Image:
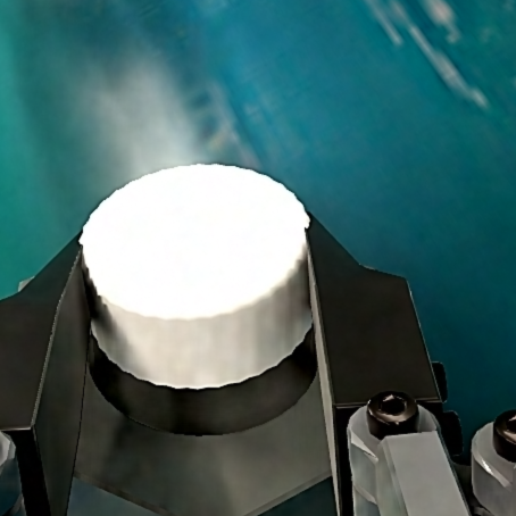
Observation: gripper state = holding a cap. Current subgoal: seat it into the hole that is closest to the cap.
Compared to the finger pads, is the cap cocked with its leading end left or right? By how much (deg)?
0°

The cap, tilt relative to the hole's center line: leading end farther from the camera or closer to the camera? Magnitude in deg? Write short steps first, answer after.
If it were straight, the cap would be seen about 49° from end-on
It's seen about 47° from end-on
Its tail end leans 49 - 47 = 2° closer to the camera, so its leading end points farther from the camera
=> farther, 2°

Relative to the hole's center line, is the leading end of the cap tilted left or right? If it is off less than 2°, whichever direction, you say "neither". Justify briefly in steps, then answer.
Leading end at (202, 303)
10 mm back along its center line: (196, 256)
If it were straight, that would be at (201, 255)
The difference has a component of 5.2 px left
At about 6.33 px/mm, that's 5.2 / 6.33 = 0.8 mm
Its tail end leans asin(0.8 / 10) = 5° that way, so its leading end points right
=> right

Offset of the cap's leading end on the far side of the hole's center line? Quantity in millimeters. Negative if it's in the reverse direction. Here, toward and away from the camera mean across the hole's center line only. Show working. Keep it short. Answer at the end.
Leading end at (202, 303), hole at (203, 346)
Gap along the axis ≈ 11.0 mm
Pushed straight in, it lands at (203, 354)
Its miss has a component of 7.9 px closer to the camera
Scale that way ≈ 4.22 px/mm
Offset = 7.9 / 4.22 = 1.9 mm
=> -1.9

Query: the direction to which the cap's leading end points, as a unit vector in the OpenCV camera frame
[0.11, 0.85, 0.51]
